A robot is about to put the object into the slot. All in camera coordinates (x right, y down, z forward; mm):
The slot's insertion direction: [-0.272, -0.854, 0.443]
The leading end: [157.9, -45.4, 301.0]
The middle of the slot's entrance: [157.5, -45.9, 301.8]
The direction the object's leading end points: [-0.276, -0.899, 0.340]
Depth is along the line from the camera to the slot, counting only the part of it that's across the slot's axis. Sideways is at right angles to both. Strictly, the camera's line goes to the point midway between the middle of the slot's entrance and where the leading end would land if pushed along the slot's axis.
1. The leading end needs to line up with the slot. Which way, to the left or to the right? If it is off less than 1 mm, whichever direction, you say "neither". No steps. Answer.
neither
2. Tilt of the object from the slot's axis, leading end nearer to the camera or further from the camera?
nearer
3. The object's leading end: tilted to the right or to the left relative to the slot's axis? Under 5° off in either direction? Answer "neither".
neither
